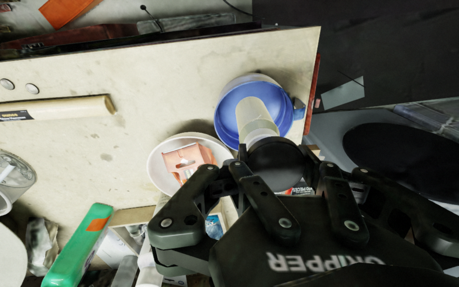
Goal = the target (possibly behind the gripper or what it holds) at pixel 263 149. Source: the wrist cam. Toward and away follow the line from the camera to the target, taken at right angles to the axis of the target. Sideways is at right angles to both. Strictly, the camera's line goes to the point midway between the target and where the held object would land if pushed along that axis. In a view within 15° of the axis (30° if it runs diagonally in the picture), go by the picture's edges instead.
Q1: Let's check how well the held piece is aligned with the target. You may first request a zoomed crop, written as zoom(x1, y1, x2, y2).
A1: zoom(230, 80, 330, 180)
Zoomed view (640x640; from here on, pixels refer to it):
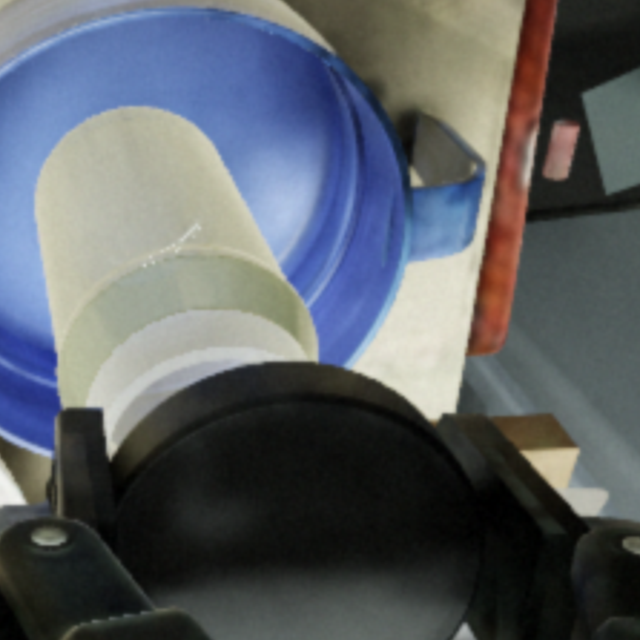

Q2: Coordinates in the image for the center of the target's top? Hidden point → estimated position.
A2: (213, 449)

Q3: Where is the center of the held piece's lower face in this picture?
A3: (273, 527)

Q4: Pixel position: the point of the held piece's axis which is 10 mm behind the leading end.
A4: (287, 567)

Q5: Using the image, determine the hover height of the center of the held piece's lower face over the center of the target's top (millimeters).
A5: 33.2 mm

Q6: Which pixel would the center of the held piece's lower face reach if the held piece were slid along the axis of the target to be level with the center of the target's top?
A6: (223, 392)

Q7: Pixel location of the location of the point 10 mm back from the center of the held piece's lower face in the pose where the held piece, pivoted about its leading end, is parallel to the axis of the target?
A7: (292, 577)

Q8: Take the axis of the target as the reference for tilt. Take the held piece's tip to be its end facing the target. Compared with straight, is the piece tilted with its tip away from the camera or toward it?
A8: It's tilted with its tip away from the camera.

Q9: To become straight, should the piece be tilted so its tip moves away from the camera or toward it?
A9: It should be tilted so its tip moves toward the camera.

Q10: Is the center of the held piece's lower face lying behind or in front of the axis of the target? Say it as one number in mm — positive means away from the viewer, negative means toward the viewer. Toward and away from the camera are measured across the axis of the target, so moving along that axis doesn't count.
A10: -10.4

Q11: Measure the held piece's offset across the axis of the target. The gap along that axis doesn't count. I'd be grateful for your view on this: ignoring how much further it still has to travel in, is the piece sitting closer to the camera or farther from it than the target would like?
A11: closer
